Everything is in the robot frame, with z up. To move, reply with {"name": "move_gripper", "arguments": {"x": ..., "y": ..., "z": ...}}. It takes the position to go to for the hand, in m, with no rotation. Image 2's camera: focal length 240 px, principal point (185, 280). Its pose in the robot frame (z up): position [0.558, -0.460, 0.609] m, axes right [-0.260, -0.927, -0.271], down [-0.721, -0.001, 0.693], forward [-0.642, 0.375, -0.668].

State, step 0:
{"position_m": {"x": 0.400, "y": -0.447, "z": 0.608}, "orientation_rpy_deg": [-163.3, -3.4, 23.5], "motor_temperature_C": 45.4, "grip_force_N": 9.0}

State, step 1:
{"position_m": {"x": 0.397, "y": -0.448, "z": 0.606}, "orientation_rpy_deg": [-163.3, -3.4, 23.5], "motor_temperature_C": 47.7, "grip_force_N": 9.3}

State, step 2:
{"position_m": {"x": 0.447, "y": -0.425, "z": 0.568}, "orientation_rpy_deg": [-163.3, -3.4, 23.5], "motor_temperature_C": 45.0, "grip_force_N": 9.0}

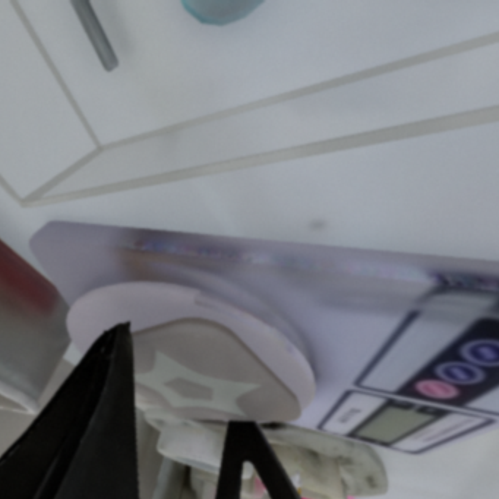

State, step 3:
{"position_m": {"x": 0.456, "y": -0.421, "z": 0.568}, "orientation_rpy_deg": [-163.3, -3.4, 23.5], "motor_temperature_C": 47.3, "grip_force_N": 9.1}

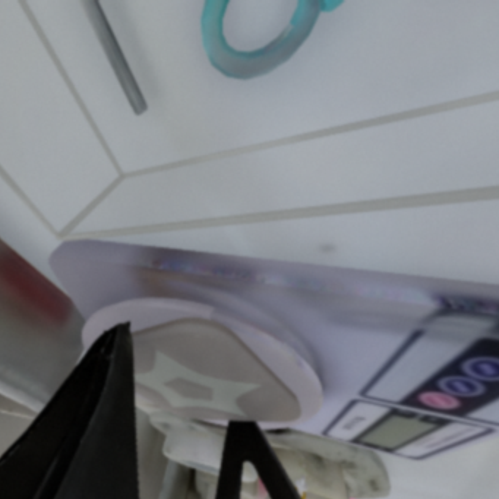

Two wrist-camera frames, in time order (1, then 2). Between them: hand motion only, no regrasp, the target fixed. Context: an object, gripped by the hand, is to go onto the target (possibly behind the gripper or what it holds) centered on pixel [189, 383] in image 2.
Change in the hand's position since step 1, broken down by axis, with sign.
{"x": 0.059, "y": 0.027, "z": -0.038}

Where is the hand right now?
{"x": 0.456, "y": -0.421, "z": 0.568}
